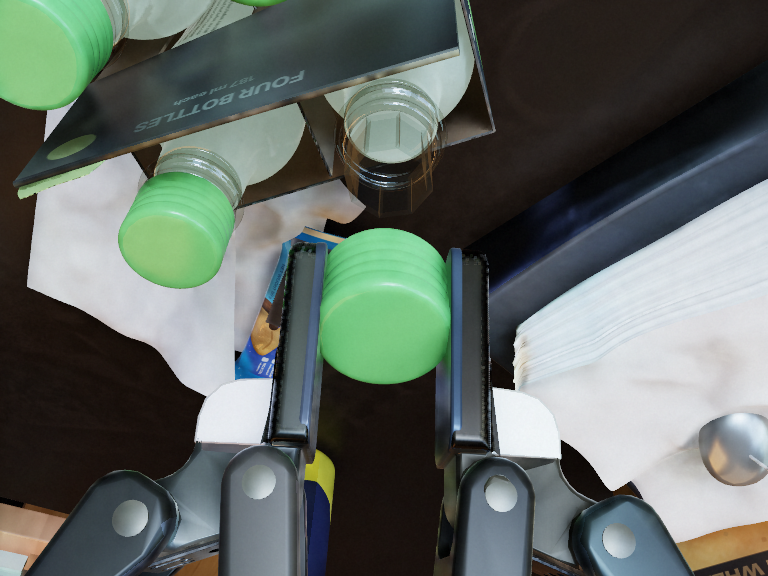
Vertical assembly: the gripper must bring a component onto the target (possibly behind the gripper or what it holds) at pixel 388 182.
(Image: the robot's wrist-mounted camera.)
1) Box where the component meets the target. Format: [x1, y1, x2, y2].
[220, 50, 580, 410]
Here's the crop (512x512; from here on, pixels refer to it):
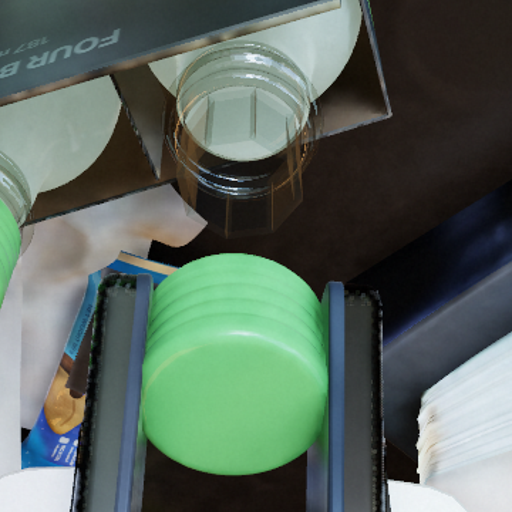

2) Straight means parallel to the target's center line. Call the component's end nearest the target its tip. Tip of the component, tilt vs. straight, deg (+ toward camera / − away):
-3°

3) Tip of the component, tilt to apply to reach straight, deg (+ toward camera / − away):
3°

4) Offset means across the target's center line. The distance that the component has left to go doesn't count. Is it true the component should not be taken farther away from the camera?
Yes

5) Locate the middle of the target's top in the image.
(239, 187)

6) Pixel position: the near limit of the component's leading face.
(237, 249)

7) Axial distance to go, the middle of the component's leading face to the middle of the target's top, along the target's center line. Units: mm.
28.1 mm

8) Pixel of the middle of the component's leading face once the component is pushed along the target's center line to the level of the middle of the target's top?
(239, 211)

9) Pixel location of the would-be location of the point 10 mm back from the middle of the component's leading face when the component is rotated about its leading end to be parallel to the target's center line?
(231, 375)
